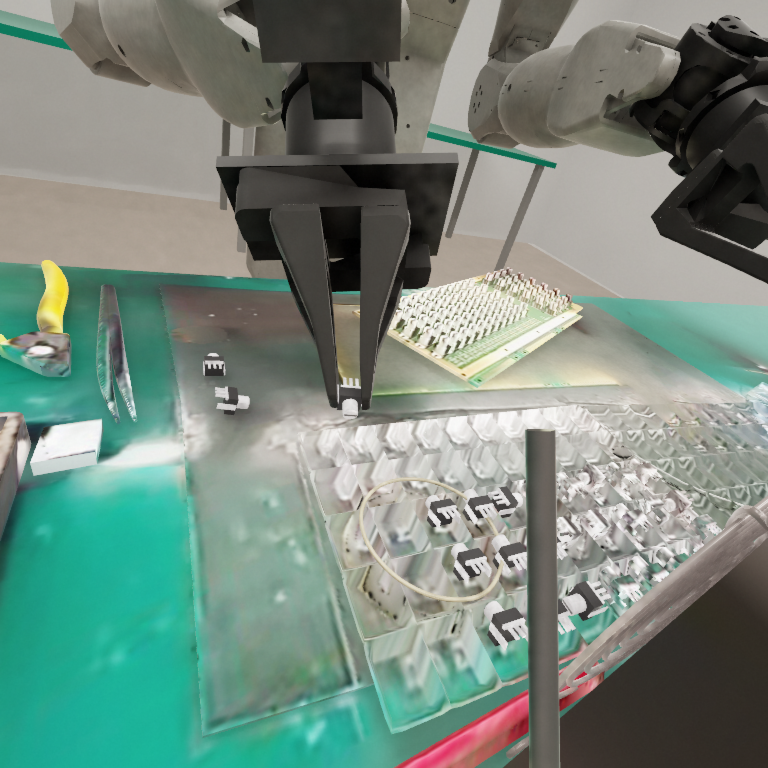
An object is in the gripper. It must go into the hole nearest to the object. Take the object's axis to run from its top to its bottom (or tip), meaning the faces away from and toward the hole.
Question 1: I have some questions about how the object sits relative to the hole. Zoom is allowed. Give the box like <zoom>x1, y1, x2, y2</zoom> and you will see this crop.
<zoom>280, 370, 410, 500</zoom>
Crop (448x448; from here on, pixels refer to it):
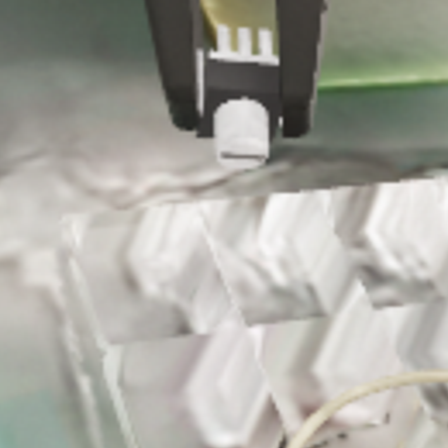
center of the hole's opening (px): (149, 272)
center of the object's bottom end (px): (233, 125)
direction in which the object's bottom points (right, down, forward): [-0.22, 0.66, 0.72]
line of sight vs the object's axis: 40.2 deg
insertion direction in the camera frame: [-0.24, 0.80, 0.55]
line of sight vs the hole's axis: 47.0 deg
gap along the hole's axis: 25.3 mm
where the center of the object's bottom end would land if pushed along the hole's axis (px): (197, 273)
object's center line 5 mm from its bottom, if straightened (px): (241, 94)
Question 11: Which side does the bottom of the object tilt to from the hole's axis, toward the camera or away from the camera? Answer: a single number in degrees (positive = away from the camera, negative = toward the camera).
12.7
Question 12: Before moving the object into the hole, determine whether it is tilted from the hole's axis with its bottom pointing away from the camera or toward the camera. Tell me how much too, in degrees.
away, 12.7 deg
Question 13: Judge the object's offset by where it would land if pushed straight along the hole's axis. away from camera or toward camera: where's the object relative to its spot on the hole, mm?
away from camera, 1.8 mm
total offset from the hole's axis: 6.4 mm
